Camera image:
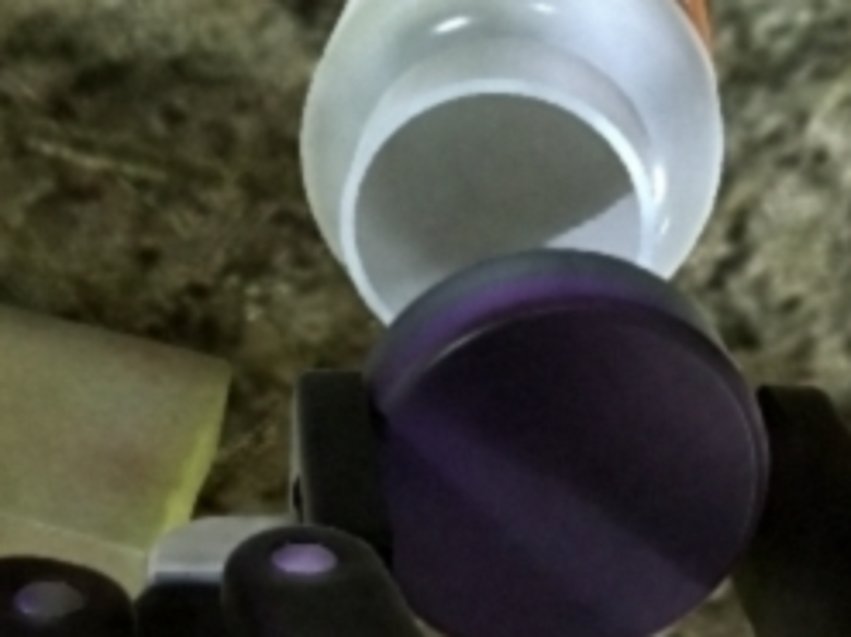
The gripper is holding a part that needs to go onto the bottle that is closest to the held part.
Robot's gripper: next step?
Swing the part's back end 11.0° to the left and 4.0° further from the camera, pivoting on its leading end. Move the part 7.0 mm to the left and 12.8 mm nearer to the camera. Then push it straight on.
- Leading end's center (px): (540, 429)
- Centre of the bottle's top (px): (495, 229)
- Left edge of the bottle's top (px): (338, 214)
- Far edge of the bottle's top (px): (481, 369)
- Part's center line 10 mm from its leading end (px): (557, 475)
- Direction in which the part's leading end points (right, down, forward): [-0.02, -0.42, 0.91]
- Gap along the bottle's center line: 19.7 mm
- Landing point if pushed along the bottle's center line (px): (547, 341)
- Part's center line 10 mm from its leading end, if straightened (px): (536, 480)
